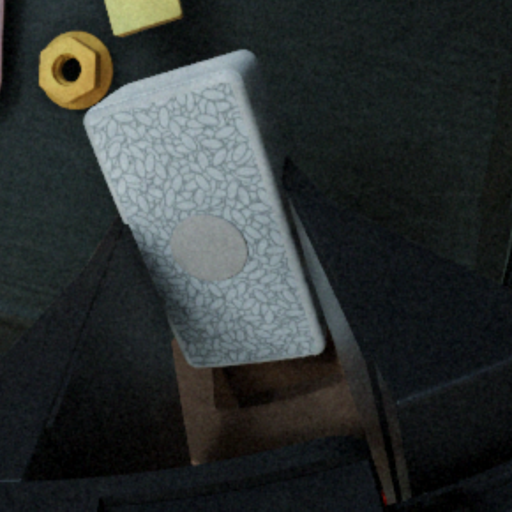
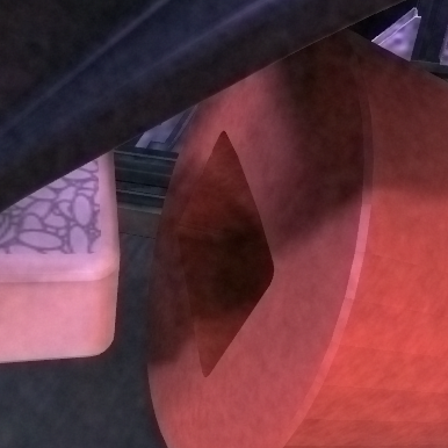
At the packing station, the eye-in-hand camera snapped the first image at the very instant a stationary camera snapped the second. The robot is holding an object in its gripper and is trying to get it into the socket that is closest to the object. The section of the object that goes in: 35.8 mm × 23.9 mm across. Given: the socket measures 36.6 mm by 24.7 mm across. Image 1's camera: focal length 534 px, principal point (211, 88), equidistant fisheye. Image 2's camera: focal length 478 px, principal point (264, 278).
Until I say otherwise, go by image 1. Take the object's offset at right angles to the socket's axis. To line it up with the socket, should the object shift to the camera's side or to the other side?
the other side
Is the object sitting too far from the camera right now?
No
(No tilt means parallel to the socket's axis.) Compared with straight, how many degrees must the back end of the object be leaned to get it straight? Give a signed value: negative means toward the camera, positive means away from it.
-13.9°
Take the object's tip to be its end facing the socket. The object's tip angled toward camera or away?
toward
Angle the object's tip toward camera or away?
away
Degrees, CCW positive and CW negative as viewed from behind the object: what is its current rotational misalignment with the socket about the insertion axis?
-11.7°
